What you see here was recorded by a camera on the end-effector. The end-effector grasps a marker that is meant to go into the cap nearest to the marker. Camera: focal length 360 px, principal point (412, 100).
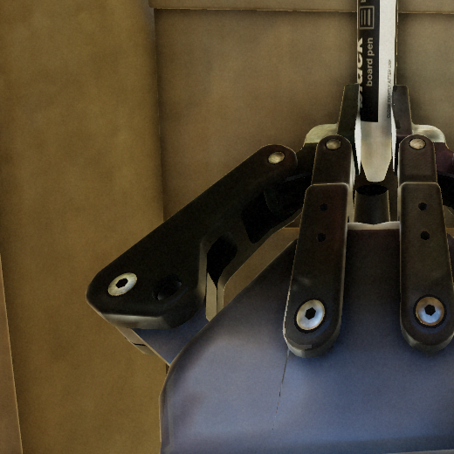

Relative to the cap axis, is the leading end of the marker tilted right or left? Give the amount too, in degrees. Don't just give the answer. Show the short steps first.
Leading end at (375, 178)
50 mm back along its center line: (376, 72)
If it were straight, that would be at (376, 72)
The difference has a component of 0.5 px right
At about 2.21 px/mm, that's 0.5 / 2.21 = 0.2 mm
Its back end leans asin(0.2 / 50) = 0° that way
So: 0 degrees
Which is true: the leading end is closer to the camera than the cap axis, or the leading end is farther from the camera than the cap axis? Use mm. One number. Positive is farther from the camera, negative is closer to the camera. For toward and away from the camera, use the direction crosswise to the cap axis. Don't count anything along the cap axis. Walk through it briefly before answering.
Leading end at (375, 178), cap at (371, 190)
Gap along the axis ≈ 4.7 mm
Pushed straight in, it lands at (375, 188)
Its miss has a component of 1.7 px farther from the camera
Scale that way ≈ 0.74 px/mm
Offset = 1.7 / 0.74 = 2.3 mm
So: 2.3
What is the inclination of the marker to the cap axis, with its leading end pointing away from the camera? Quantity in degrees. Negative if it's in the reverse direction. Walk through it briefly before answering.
If it were straight, the marker would be seen about 72° from end-on
It's seen about 71° from end-on
Its back end leans 72 - 71 = 1° closer to the camera, so its leading end points farther from the camera
So: 1
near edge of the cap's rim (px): (371, 196)
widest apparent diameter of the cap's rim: 31 px
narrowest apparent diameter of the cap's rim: 11 px
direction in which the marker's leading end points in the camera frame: [-0.02, 0.99, 0.12]
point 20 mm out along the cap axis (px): (372, 148)
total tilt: 1 degree
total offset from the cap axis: 2.9 mm
